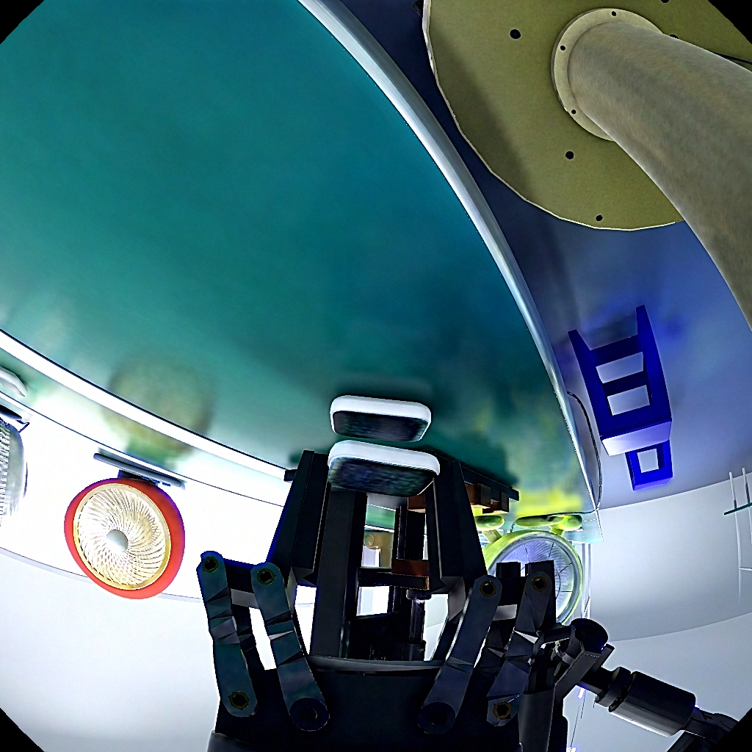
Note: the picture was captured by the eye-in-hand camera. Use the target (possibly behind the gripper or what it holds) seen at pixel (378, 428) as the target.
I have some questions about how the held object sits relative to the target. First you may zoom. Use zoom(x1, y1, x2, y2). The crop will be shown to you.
zoom(280, 340, 470, 530)
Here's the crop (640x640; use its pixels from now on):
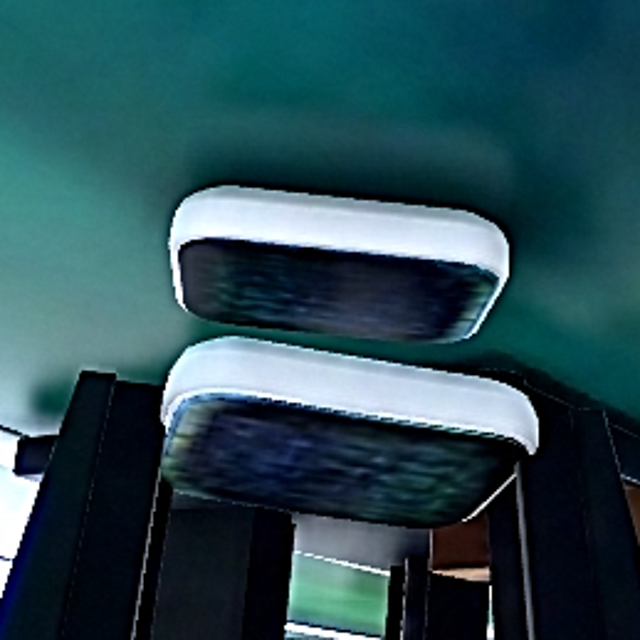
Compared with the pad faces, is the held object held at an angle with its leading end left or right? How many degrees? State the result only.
0°
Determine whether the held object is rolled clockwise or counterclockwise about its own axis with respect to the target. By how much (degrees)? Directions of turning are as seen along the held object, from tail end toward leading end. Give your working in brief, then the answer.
Across its leading end, its midline runs from (190, 374) to (480, 422)
Matched to the target, that would run from (188, 385) to (487, 411)
So it's rolled about 9° clockwise
Final answer: 9° clockwise
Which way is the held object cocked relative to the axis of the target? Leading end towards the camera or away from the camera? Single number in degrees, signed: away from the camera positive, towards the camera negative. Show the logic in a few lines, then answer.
If it were straight, the held object would be seen about 75° from end-on
It's seen about 64° from end-on
Its tail end leans 75 - 64 = 11° towards the camera, so its leading end points away from the camera
Final answer: 11
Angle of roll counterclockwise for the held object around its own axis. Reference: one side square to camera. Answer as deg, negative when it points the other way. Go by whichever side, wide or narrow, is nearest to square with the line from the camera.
-13
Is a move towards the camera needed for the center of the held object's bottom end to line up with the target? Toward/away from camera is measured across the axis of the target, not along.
no
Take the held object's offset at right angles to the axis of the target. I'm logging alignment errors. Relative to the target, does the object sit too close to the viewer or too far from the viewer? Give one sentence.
It sits too close to the viewer.
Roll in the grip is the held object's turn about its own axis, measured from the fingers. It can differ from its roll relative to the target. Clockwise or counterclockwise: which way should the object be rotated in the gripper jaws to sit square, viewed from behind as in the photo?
Counterclockwise
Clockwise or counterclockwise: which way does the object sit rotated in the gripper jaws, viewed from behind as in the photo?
Clockwise
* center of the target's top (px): (332, 298)
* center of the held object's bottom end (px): (339, 400)
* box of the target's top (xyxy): [169, 238, 504, 346]
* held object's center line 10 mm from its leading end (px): (334, 467)
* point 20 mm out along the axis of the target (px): (321, 430)
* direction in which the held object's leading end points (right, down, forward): [0.06, -0.76, 0.64]
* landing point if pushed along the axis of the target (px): (348, 282)
